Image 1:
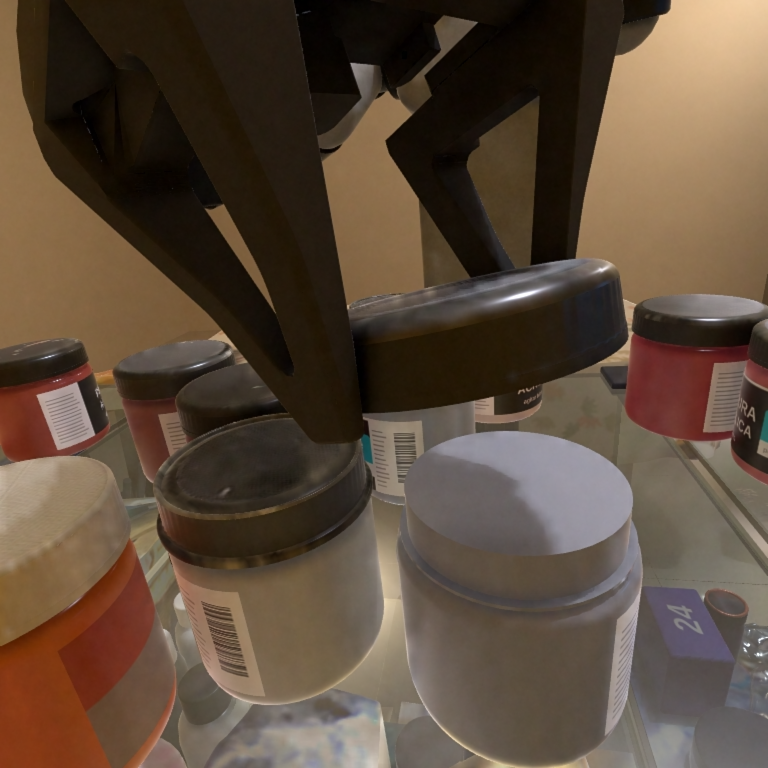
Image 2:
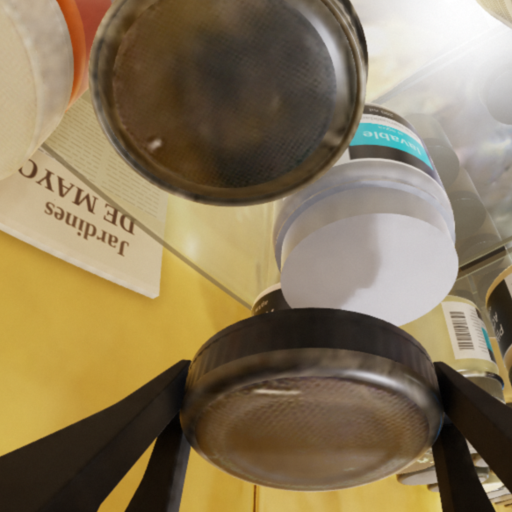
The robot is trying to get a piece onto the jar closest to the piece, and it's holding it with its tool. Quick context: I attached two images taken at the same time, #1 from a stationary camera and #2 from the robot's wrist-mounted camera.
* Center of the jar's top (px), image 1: (511, 480)
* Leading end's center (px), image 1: (458, 358)
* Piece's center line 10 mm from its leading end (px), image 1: (449, 315)
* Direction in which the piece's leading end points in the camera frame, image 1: [0.23, 0.95, 0.22]
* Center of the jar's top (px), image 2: (370, 282)
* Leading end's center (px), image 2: (311, 398)
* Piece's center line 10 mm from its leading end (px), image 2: (312, 429)
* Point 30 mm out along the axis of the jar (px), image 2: (381, 359)
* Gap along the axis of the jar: 42 mm
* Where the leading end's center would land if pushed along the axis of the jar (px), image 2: (309, 282)
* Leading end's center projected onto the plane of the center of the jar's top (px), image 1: (464, 514)
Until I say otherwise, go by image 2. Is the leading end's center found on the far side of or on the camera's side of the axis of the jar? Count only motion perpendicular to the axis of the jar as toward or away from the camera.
Camera's side
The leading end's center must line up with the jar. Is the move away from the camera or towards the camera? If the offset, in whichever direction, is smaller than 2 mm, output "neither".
Away
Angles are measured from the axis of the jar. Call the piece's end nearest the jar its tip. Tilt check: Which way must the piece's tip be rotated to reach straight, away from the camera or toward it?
The tip must be rotated 11.1° toward the camera.
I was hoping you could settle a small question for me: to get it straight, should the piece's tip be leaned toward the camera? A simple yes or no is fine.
Yes
